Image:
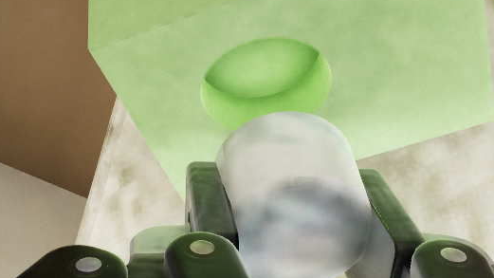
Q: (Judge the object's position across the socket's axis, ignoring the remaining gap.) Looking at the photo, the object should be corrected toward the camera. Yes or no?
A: No

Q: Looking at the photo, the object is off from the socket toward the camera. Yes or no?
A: Yes

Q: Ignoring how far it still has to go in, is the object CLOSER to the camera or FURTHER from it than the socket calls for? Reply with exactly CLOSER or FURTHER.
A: CLOSER

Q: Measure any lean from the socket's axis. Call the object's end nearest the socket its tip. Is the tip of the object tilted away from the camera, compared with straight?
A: Yes

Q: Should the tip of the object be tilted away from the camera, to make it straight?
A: No

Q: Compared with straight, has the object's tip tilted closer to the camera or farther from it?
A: Farther from the camera.
